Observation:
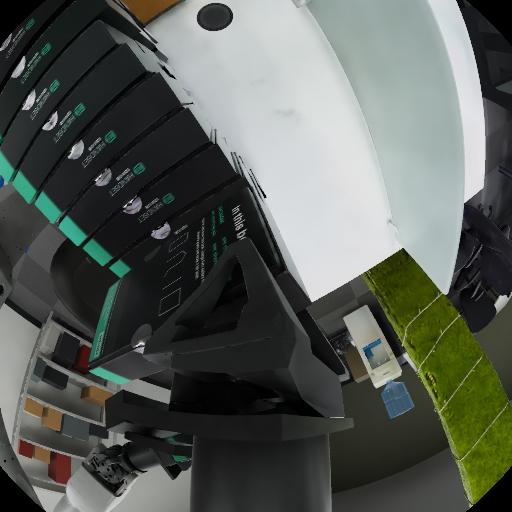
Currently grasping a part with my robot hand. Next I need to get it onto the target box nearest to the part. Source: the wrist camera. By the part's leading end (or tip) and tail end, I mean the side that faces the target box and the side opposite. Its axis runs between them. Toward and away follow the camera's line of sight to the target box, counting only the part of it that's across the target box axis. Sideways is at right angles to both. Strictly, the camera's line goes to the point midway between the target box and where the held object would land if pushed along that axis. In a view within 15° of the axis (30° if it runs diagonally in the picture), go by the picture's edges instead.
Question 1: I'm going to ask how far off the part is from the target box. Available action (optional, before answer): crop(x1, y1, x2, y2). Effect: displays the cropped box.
crop(70, 120, 320, 370)
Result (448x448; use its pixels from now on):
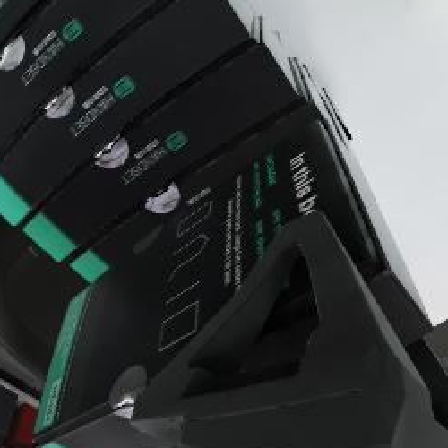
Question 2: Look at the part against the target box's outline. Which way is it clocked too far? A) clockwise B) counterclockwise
B
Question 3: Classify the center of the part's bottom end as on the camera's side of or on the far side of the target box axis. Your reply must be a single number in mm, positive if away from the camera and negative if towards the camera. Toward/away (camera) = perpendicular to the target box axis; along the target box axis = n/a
1.7
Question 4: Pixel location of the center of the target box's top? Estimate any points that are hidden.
[184, 211]
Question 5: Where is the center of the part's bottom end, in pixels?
[191, 241]
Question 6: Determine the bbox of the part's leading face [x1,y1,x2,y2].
[75, 118, 355, 328]
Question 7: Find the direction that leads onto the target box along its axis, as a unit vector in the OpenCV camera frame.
[-0.17, -0.63, 0.76]
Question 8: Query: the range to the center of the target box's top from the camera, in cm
25.3 cm
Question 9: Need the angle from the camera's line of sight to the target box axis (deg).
35 degrees
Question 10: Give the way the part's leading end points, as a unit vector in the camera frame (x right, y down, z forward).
[-0.18, -0.63, 0.76]
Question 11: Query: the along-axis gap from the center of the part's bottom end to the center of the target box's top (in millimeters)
25.5 mm
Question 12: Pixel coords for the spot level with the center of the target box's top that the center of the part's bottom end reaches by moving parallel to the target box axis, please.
[195, 215]
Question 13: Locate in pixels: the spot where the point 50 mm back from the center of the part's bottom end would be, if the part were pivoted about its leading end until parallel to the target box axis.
[182, 308]
